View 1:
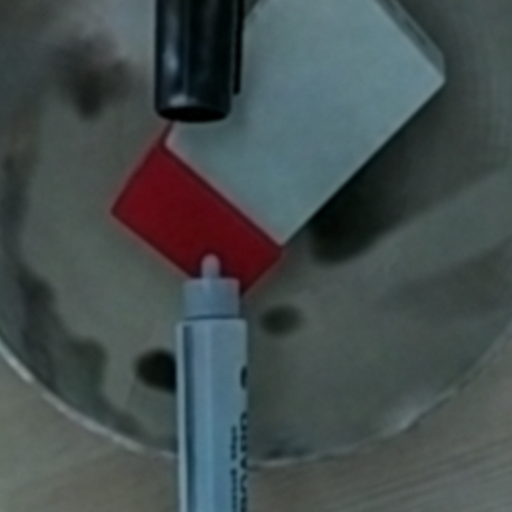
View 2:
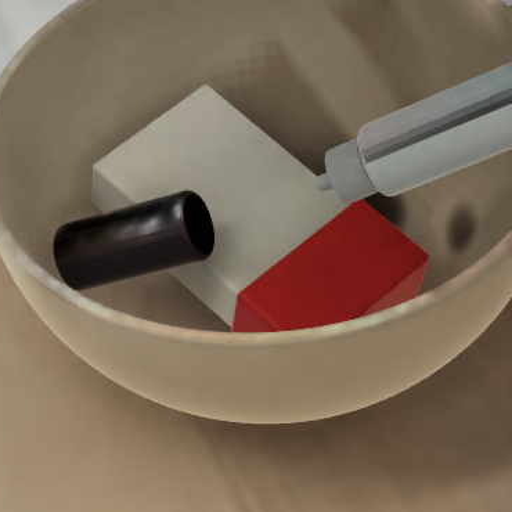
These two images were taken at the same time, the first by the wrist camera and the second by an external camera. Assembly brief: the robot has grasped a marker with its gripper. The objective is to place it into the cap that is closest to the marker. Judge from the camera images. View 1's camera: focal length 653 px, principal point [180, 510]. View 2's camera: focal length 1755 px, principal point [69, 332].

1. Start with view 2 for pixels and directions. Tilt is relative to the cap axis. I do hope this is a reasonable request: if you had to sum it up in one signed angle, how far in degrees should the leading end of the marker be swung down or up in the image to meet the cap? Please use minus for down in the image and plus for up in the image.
+7°
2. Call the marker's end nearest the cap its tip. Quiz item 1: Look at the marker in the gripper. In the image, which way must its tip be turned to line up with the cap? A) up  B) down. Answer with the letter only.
A
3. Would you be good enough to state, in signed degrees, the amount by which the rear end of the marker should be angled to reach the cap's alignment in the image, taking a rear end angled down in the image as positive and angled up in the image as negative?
+7°
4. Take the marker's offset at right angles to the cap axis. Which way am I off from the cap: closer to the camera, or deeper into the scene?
Deeper into the scene.
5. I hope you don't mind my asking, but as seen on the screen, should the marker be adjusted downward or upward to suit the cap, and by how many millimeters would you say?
Downward, 1 mm
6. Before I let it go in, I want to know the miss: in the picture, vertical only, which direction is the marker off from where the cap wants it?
Up
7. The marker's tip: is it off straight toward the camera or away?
Away, by 2°.
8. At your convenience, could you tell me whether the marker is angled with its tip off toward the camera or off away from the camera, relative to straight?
Away
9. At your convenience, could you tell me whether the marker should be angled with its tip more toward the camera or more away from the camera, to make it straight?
Toward
